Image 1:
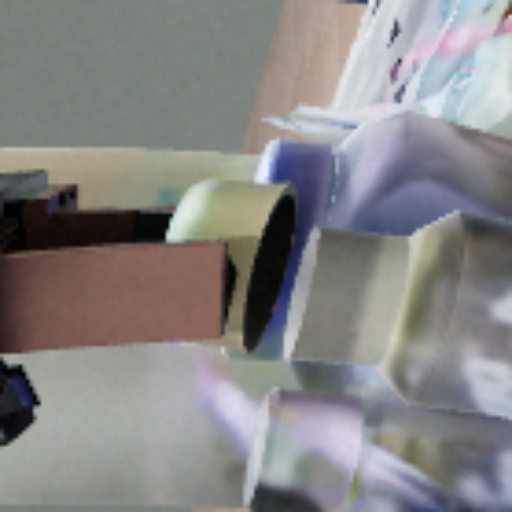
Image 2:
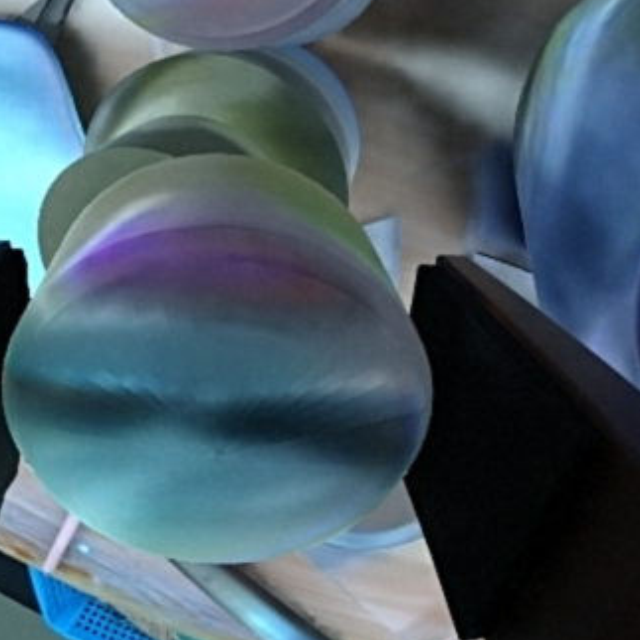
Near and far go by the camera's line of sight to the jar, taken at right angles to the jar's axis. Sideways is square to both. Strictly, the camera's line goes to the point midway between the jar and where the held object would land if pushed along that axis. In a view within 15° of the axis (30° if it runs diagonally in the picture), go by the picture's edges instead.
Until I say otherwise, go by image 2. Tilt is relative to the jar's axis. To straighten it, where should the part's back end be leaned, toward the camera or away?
It should be leaned away from the camera.

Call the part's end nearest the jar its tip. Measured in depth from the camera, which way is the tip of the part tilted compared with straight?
Away from the camera

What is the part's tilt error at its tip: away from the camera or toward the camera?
The tip is off by 9° away from the camera.

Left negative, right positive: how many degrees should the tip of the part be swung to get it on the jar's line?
13°

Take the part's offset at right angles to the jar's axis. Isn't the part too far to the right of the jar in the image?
Yes

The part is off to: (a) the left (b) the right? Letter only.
b

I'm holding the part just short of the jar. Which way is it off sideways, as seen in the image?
Right.
